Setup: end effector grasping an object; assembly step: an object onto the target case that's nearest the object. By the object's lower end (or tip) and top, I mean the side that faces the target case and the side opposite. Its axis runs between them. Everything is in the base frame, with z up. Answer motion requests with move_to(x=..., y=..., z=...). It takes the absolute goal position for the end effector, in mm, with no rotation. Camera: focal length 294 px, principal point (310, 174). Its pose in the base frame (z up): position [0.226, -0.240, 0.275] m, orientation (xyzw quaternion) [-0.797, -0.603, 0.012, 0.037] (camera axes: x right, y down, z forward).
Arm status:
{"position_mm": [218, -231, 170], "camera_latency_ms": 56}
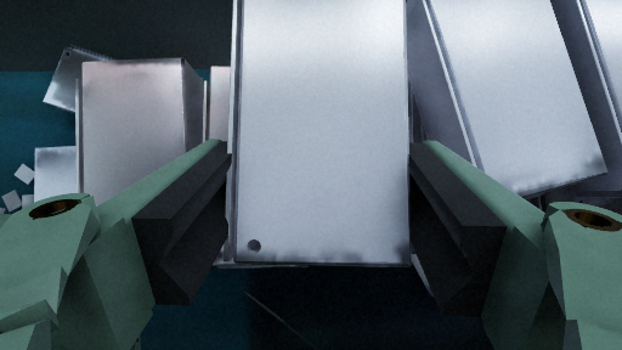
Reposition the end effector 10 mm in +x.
move_to(x=228, y=-231, z=170)
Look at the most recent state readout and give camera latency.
56 ms
